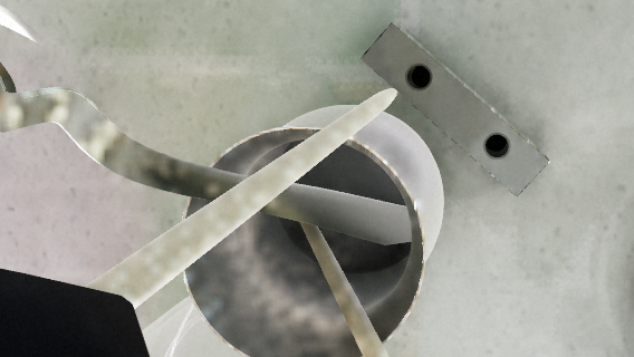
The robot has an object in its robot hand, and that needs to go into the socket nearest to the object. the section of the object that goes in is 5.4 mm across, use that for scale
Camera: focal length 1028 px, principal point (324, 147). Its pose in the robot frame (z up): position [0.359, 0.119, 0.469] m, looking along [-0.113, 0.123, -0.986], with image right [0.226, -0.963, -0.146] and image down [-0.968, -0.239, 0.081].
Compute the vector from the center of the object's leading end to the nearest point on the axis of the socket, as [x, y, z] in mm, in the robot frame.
[3.5, -0.9, 0.0]

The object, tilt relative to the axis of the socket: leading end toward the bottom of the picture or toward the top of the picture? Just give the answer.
up

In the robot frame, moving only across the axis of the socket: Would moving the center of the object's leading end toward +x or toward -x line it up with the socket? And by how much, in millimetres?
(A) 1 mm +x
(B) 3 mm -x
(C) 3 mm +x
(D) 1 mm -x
C

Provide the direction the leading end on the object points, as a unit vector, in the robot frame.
[0.16, -0.10, -0.98]

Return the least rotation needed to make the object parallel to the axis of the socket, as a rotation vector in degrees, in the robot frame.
[6, 9, 0]

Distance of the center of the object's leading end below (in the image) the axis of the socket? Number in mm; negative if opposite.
+3

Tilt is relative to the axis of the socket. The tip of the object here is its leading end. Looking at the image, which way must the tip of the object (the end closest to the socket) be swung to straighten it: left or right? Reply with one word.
left

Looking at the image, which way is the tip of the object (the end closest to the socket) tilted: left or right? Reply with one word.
right

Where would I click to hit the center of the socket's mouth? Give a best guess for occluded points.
(418, 77)

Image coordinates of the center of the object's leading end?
(393, 92)

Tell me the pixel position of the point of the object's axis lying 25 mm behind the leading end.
(375, 105)

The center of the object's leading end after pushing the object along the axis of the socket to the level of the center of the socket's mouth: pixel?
(414, 84)
